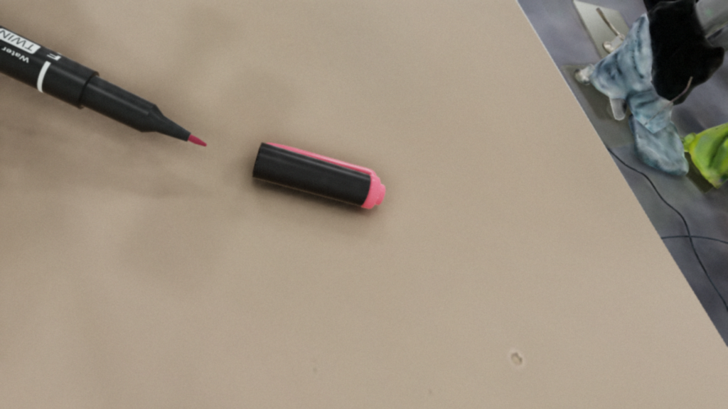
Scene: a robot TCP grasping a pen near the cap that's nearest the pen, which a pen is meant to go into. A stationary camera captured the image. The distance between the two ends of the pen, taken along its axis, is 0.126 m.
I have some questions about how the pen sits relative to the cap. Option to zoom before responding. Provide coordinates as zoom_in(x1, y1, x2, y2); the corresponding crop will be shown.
zoom_in(100, 40, 290, 230)
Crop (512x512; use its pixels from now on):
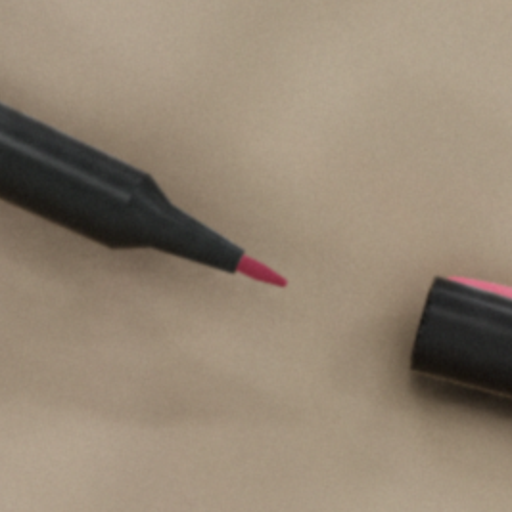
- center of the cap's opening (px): (421, 322)
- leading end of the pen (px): (287, 284)
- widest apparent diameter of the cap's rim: 81 px
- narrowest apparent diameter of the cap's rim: 3 px
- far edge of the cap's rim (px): (420, 322)
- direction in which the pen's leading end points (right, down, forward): [0.87, 0.41, 0.28]
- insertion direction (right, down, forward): [0.93, 0.26, 0.27]
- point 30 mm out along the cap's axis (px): (124, 238)
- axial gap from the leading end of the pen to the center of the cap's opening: 13.8 mm
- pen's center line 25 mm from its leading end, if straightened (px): (21, 209)
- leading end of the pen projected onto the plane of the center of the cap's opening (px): (422, 323)
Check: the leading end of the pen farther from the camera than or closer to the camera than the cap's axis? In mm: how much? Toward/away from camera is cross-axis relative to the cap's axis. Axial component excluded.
Hard to tell from this view: probably between 8.0 mm closer and 14.0 mm farther. A closer look or another angle would help.
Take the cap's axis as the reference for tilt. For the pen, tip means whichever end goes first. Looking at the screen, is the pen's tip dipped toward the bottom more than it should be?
Yes
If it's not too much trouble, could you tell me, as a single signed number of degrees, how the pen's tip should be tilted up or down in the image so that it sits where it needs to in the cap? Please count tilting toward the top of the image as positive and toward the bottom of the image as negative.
+10°
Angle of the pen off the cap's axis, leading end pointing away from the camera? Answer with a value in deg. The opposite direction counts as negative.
1
